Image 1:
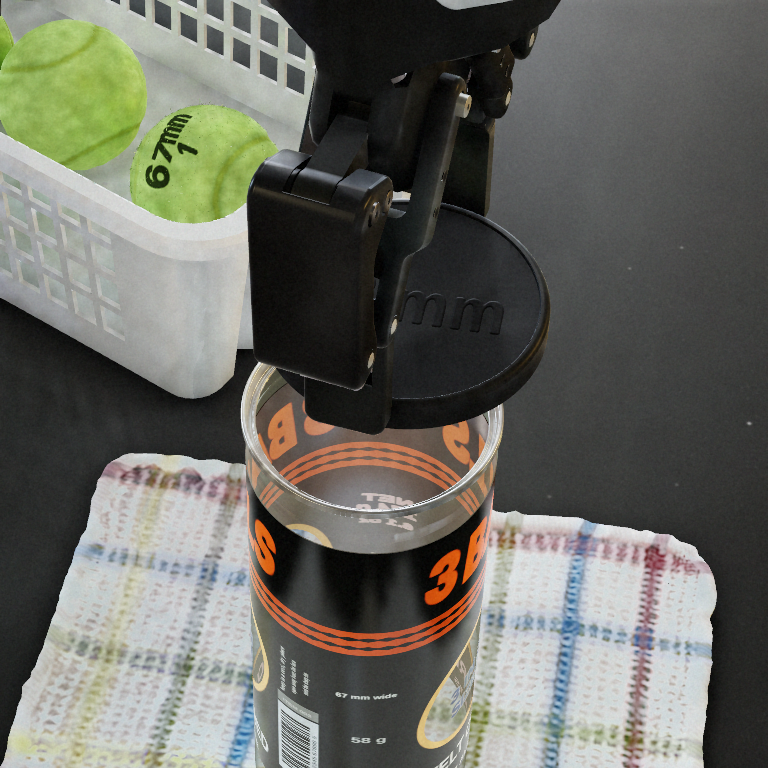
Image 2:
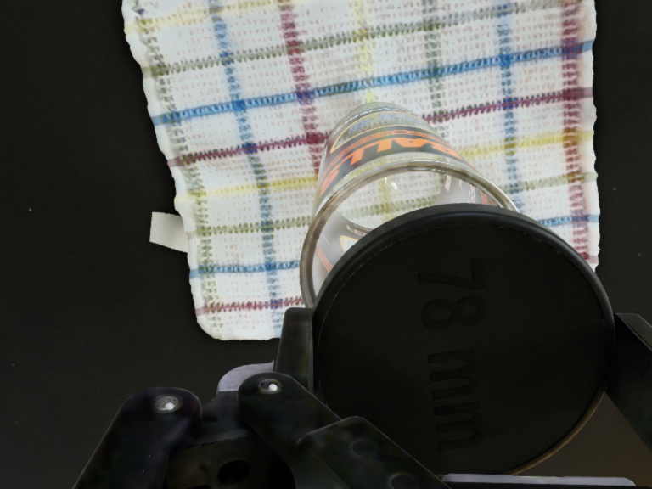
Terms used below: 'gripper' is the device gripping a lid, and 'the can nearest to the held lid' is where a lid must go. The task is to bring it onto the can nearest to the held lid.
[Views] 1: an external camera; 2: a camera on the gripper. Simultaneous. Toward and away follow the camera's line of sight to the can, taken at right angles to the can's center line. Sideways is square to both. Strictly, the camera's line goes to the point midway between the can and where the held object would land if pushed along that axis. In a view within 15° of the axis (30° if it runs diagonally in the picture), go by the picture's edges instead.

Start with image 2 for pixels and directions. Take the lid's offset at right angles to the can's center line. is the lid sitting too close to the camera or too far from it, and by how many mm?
too far from the camera, 8.1 mm
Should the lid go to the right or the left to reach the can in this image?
The left
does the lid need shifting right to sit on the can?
no
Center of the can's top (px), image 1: (372,409)
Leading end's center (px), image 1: (404,320)
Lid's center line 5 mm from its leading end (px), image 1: (405,308)
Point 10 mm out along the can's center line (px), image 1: (373,386)
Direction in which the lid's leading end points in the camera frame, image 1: [-0.02, 0.66, 0.75]
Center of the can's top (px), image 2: (416,276)
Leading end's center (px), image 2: (453,344)
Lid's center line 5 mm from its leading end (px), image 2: (457,353)
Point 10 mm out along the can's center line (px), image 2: (420,289)
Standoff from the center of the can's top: 33.2 mm
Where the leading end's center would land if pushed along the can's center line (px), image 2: (435,294)
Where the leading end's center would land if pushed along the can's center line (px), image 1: (400,399)
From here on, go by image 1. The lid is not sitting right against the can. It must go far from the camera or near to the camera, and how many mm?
Near to the camera, by 4.3 mm.
